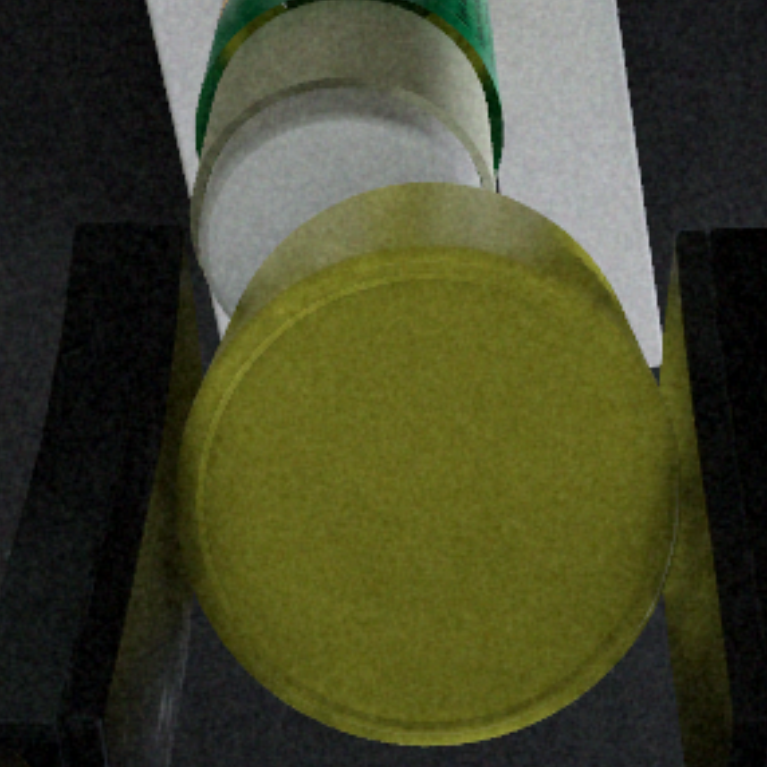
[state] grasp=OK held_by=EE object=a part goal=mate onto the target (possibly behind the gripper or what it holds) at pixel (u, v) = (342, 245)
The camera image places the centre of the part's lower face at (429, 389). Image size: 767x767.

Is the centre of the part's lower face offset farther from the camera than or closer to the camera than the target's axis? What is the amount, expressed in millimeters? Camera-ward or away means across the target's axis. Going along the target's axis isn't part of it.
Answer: Closer, 2.3 mm
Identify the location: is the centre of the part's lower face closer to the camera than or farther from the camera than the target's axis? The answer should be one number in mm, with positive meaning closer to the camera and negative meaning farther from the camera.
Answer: +2.3
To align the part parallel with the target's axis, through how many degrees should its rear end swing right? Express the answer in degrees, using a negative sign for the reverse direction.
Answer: +1
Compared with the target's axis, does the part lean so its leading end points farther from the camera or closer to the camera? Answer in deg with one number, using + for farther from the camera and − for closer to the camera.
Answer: +17
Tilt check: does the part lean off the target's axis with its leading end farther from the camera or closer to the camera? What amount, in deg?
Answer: Farther, 17°
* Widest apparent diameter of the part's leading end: 419 px
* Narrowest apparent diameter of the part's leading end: 410 px
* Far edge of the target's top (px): (341, 375)
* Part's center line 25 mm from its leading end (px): (429, 484)
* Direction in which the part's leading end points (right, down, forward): [-0.02, -0.07, 1.00]
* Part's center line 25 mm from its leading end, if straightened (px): (434, 593)
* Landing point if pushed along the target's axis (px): (425, 223)
